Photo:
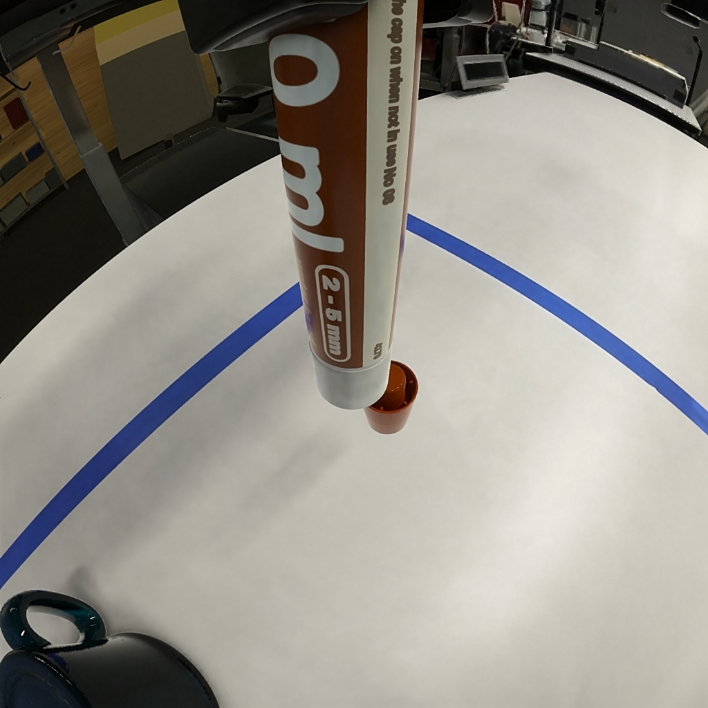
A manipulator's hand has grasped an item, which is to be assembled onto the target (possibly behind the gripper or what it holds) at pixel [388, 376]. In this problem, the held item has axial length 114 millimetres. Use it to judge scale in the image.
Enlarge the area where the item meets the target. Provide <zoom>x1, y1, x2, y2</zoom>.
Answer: <zoom>240, 260, 460, 480</zoom>
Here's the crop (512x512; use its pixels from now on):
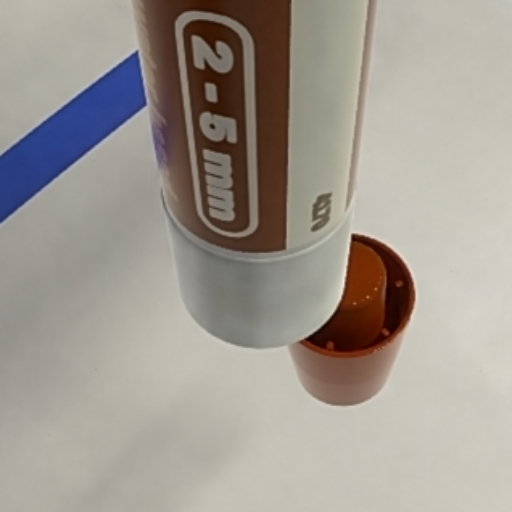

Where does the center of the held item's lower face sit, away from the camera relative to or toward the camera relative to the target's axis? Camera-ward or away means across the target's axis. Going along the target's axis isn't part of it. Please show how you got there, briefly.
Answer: Leading end at (261, 275), target at (345, 272)
Gap along the axis ≈ 13.0 mm
Pushed straight on, it lands at (269, 328)
Its miss has a component of 52.1 px toward the camera
Scale that way ≈ 7.34 px/mm
Offset = 52.1 / 7.34 = 7.1 mm
=> toward

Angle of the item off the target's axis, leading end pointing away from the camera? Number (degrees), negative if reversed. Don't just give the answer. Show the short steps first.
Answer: Leading end at (261, 275)
30 mm back along its center line: (256, 66)
If it were straight, that would be at (230, 80)
The difference has a component of 12.9 px away from the camera
At about 9.56 px/mm, that's 12.9 / 9.56 = 1.3 mm
Its upper end leans asin(1.3 / 30) = 2° that way, so its leading end points toward the camera
=> -2

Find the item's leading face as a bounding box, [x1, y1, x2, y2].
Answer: [178, 208, 344, 350]

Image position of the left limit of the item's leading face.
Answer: (177, 277)

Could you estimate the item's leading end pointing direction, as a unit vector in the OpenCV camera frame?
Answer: [0.01, 0.59, 0.81]
